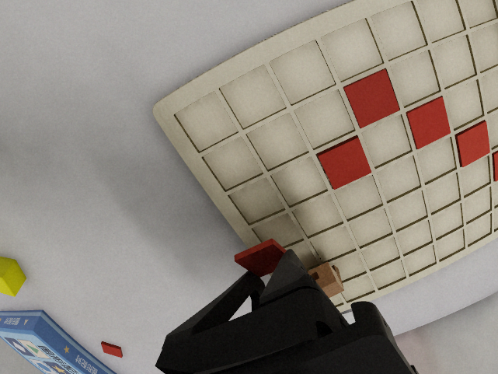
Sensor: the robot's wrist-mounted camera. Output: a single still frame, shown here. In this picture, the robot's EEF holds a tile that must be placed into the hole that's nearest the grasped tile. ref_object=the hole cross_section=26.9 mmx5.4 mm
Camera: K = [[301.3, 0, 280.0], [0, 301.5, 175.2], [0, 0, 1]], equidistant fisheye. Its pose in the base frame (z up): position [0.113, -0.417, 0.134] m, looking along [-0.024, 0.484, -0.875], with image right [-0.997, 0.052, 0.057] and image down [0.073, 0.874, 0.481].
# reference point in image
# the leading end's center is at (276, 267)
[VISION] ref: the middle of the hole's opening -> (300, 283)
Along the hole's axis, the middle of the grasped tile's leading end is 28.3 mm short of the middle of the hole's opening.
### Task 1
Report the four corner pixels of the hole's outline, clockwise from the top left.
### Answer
(281, 288), (316, 271), (319, 278), (283, 295)
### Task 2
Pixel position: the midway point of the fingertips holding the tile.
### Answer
(275, 267)
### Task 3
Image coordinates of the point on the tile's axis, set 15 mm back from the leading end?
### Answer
(263, 257)
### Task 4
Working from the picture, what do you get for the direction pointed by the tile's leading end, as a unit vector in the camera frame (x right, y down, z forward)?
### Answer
[0.50, 0.59, 0.63]
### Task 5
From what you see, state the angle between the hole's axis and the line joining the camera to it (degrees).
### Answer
26
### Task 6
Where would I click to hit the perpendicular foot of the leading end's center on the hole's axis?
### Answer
(284, 270)
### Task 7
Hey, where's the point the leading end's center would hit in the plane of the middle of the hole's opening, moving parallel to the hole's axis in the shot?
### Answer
(293, 281)
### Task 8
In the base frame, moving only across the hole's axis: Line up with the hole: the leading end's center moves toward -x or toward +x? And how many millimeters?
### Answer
4.5 mm -x
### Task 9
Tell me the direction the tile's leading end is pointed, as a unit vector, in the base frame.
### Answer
[-0.47, 0.85, -0.24]
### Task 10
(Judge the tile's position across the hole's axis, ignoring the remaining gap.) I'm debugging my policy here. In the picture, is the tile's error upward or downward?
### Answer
Upward
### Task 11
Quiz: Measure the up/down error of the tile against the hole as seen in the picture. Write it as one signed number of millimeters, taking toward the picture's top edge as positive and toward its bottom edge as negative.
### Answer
+2.4 mm
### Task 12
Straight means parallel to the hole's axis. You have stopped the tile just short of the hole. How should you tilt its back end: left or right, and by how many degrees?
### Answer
Right, 7°
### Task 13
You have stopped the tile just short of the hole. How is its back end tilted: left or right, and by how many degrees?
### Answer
Left, 7°
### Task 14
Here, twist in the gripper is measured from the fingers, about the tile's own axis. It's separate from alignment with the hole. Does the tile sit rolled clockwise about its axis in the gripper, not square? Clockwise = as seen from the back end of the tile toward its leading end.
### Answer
Yes
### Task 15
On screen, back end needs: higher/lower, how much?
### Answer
Lower, 4°
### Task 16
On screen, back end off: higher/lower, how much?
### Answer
Higher, 4°
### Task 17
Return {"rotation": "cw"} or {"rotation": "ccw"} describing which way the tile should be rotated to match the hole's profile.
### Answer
{"rotation": "ccw"}
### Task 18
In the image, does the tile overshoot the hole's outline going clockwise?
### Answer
Yes.
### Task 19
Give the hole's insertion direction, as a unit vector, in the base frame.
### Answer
[-0.36, 0.87, -0.33]
